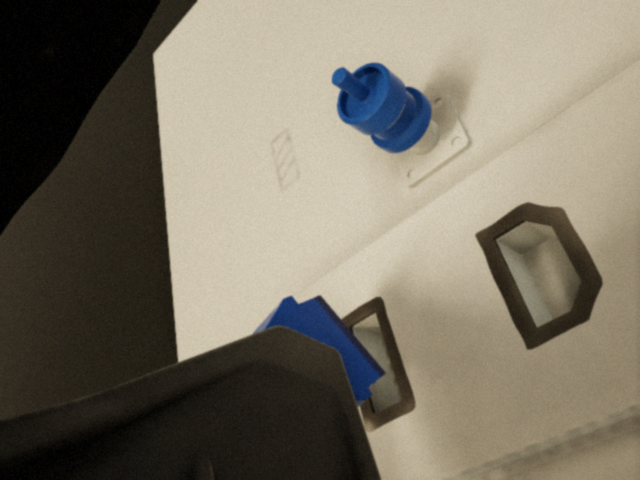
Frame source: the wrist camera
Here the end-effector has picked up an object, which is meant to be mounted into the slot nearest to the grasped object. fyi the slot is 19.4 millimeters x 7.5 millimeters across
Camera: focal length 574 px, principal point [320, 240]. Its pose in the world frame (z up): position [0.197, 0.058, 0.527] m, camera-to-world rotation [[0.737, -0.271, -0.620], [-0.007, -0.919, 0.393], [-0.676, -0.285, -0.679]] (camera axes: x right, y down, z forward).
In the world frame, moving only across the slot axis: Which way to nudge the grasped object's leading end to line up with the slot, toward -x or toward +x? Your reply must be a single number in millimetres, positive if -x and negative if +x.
2.4
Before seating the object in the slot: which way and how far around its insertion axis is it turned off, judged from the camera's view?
counterclockwise 11°
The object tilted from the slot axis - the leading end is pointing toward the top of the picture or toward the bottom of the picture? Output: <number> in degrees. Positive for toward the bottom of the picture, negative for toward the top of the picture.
-23
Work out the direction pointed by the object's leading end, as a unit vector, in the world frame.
[-0.12, 0.45, -0.88]
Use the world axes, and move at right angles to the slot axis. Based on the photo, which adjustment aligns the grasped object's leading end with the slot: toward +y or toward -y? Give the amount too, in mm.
-y, 1.0 mm
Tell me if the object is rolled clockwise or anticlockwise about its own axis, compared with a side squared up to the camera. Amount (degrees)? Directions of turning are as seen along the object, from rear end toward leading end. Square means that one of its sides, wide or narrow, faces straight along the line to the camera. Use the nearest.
anticlockwise, 11°
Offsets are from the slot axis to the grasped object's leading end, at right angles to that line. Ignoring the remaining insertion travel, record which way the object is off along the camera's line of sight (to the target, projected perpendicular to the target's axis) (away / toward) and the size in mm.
Toward, 2.0 mm
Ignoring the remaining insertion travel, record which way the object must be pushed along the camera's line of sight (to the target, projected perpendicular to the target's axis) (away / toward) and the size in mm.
Away, 2.0 mm
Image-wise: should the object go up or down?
Down
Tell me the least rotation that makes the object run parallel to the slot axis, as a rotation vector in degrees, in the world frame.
[-27, -7, 0]
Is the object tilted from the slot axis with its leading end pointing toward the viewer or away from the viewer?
away
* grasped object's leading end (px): [341, 343]
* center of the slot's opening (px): [373, 361]
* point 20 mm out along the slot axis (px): [304, 344]
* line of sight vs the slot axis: 39°
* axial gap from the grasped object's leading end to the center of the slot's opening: 12.7 mm
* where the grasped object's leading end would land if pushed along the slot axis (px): [383, 354]
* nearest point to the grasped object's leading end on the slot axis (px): [331, 351]
